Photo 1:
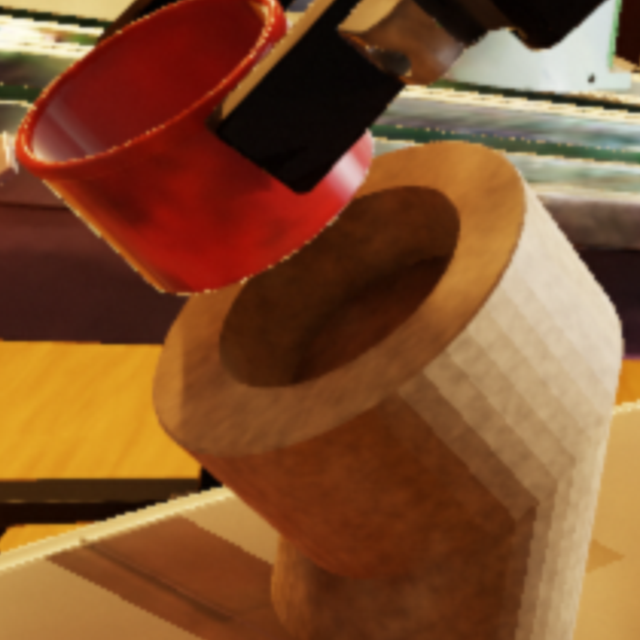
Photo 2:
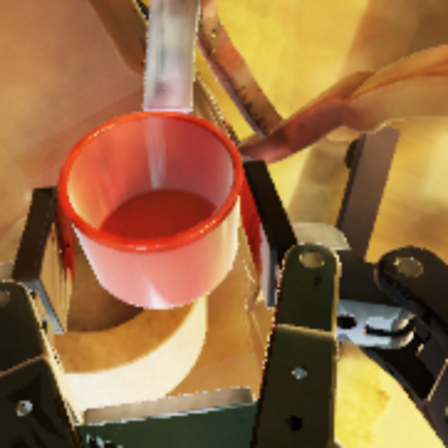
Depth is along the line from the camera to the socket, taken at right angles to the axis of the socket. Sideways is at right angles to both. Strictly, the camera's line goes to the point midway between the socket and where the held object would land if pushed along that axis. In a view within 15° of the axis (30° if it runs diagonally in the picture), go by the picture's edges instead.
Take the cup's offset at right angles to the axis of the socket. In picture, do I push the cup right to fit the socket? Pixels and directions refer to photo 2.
No
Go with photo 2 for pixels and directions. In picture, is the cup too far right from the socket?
Yes
